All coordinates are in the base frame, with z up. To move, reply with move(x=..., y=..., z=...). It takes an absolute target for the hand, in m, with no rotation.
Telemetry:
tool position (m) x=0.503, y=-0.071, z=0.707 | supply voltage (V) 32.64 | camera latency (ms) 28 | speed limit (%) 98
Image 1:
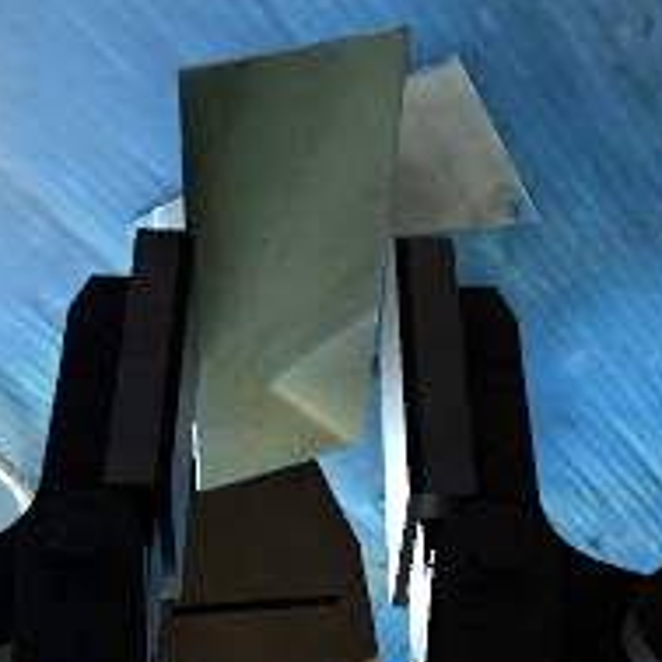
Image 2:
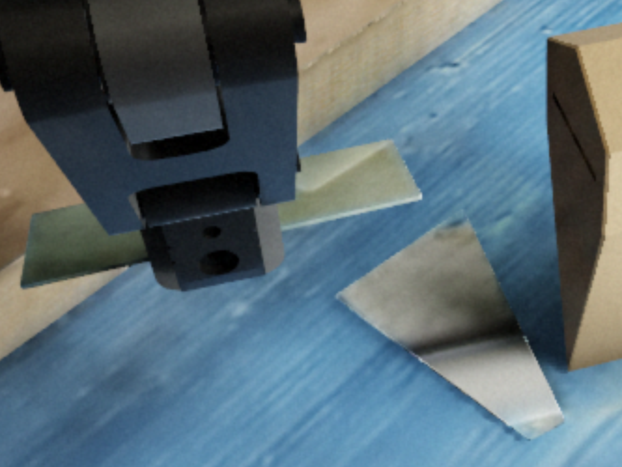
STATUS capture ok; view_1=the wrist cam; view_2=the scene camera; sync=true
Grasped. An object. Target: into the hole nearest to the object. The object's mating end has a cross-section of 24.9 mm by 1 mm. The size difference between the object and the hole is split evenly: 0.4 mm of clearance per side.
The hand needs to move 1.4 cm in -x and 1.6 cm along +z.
move(x=0.489, y=-0.071, z=0.723)
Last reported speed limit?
98%
